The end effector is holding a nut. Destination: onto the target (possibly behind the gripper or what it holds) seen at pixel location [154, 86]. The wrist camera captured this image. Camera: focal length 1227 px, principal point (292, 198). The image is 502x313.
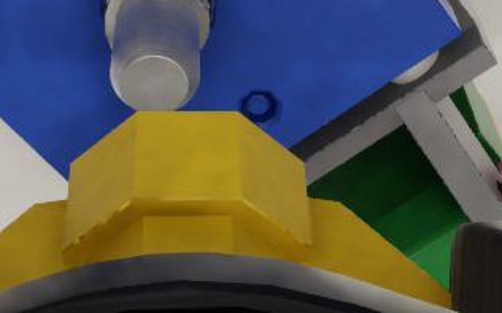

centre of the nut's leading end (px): (188, 194)
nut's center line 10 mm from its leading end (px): (188, 242)
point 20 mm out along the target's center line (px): (152, 147)
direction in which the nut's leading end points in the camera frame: [-0.06, -0.71, 0.71]
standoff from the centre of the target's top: 37.0 mm
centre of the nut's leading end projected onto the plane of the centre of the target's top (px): (188, 74)
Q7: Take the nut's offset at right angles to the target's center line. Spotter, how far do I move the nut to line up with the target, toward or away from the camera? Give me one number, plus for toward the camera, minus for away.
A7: -2.7 mm
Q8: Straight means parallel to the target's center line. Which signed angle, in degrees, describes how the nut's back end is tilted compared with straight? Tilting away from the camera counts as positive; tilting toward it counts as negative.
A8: +10°
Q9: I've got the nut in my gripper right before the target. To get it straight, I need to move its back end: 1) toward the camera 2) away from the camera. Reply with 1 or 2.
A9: 1
